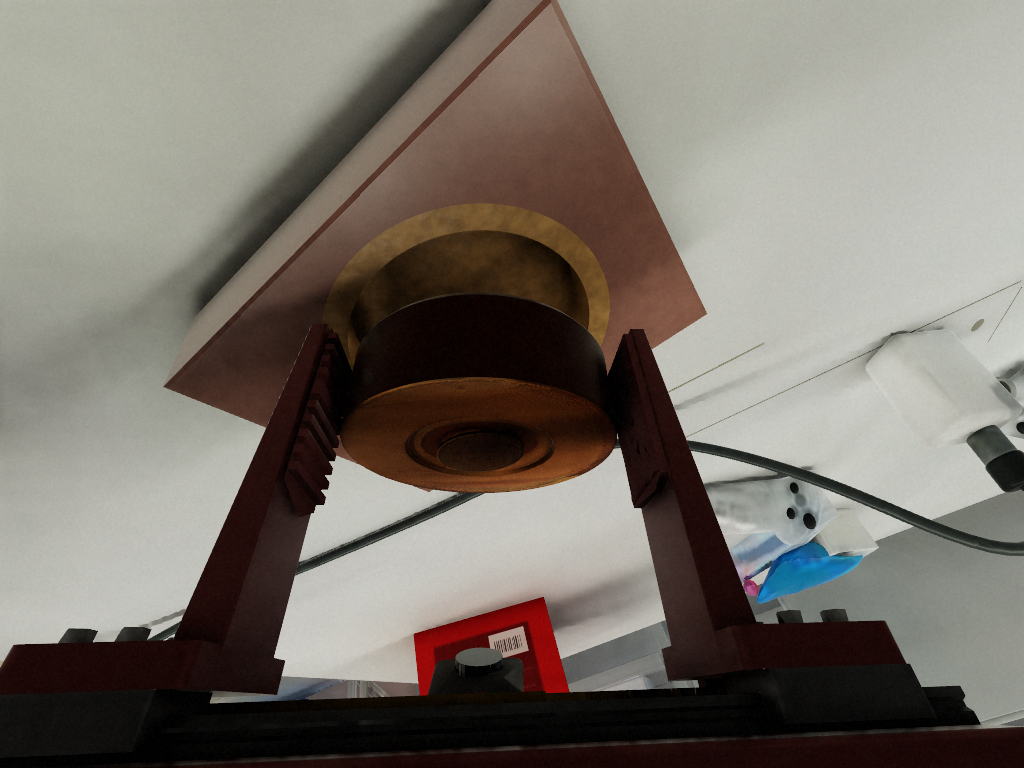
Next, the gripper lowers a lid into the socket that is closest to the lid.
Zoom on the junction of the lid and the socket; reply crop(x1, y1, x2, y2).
crop(280, 40, 740, 500)
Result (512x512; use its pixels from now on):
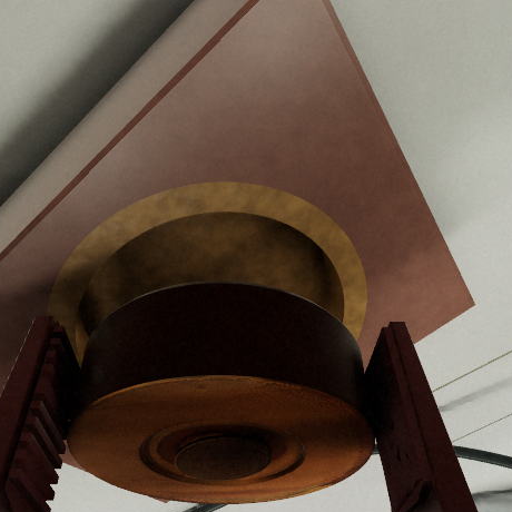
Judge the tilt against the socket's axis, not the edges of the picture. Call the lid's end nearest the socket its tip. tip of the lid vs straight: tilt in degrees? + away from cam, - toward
-10°
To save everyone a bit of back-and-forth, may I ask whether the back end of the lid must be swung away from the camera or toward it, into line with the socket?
Toward
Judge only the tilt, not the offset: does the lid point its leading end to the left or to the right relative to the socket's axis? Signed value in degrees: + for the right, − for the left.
13
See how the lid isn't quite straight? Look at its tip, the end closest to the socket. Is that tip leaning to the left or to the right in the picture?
Right
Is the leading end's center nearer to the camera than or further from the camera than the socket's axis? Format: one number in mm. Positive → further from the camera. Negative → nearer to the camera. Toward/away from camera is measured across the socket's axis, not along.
-0.3
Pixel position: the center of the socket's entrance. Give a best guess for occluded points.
(217, 338)
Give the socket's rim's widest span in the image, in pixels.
272 px
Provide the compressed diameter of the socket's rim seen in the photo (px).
208 px
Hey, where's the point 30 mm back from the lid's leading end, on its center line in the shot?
(223, 463)
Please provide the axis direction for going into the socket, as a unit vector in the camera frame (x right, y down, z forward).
[-0.23, -0.71, 0.67]
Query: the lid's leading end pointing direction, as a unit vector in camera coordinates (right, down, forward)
[-0.02, -0.85, 0.53]
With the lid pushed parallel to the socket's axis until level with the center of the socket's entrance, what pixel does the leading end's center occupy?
(217, 337)
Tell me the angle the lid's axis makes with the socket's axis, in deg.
16°
